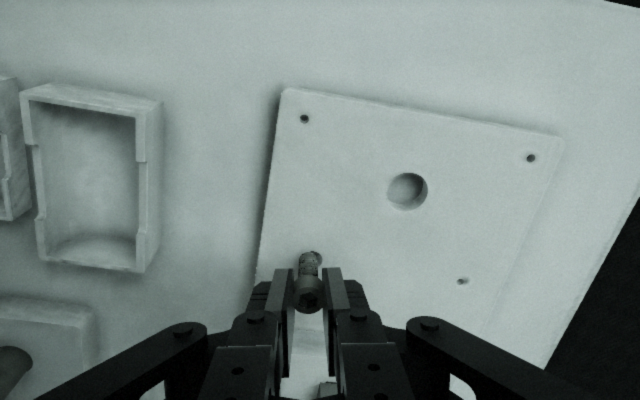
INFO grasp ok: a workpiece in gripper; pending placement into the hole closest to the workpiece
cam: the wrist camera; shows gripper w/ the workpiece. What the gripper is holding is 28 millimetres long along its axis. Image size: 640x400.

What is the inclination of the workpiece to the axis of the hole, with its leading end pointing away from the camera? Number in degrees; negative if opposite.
1
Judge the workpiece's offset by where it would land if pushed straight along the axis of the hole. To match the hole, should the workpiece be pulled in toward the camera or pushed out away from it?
Pushed out
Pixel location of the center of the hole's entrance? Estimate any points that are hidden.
[312, 260]
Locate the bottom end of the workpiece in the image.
[308, 260]
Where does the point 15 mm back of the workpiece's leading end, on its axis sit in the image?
[308, 280]
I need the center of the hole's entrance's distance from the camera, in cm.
18.0 cm
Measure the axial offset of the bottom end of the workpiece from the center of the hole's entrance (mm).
2.6 mm
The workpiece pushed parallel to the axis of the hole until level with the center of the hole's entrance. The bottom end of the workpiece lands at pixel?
[308, 256]
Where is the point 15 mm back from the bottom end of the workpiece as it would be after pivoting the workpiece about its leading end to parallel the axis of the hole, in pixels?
[308, 281]
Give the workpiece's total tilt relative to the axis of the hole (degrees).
1°
